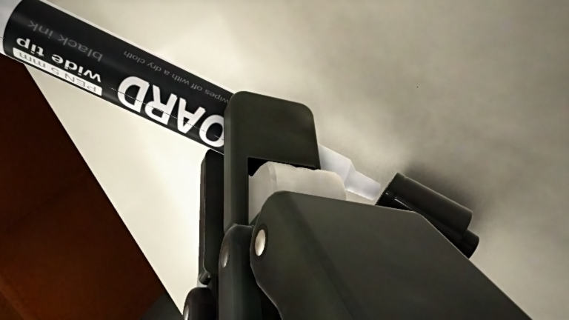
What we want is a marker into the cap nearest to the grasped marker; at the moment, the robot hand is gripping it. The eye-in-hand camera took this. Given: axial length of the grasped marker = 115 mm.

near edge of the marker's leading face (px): (381, 194)
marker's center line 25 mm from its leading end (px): (300, 156)

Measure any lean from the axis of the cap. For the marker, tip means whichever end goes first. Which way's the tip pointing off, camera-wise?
Away from the camera.

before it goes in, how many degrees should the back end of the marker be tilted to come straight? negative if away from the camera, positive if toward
-19.6°
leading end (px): (378, 193)
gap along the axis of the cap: 1.0 mm
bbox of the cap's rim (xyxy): [371, 178, 392, 210]
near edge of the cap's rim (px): (382, 194)

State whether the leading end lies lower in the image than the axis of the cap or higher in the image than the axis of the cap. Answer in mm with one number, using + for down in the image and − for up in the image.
0.3

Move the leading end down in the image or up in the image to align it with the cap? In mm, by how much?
0.3 mm up
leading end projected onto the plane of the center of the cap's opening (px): (381, 195)
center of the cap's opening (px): (382, 194)
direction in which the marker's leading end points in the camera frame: [0.90, 0.42, 0.15]

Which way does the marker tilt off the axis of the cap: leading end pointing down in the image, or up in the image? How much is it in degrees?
7.0 degrees up

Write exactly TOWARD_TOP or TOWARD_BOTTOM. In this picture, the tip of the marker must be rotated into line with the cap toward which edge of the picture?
TOWARD_BOTTOM
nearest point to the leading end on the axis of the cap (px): (379, 192)
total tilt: 20.8 degrees
